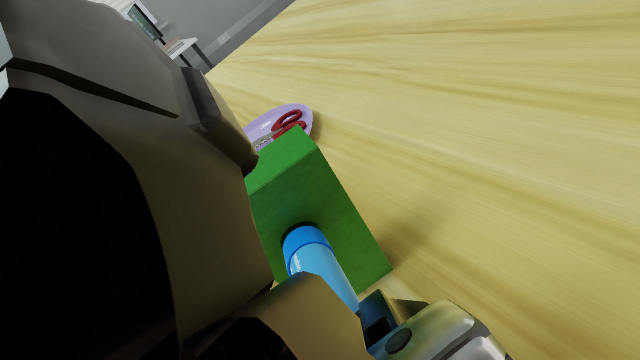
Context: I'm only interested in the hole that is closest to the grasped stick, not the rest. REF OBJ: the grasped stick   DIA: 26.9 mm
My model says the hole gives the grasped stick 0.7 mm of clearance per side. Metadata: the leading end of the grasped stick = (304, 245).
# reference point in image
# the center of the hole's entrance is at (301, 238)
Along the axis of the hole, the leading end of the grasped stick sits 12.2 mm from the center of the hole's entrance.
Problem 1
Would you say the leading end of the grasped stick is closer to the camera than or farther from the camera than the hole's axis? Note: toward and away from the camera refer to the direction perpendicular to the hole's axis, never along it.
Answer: Closer
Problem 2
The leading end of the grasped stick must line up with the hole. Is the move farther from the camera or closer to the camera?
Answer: Farther
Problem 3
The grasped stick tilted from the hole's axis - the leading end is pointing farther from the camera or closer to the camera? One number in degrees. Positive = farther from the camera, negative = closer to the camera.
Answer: 18.4
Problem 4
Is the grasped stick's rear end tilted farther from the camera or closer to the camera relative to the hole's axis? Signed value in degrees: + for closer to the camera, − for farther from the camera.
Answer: 18.4
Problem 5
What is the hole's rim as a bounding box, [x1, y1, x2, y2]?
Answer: [280, 220, 321, 254]
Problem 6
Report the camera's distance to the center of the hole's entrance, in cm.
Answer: 18.7 cm
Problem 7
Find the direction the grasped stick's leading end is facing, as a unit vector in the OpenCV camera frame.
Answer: [-0.24, -0.25, 0.94]
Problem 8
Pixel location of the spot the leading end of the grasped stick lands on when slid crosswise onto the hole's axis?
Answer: (307, 251)
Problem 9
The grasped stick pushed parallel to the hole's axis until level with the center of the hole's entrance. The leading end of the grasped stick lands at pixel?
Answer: (298, 232)
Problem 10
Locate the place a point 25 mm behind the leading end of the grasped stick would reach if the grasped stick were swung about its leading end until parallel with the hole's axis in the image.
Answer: (319, 277)
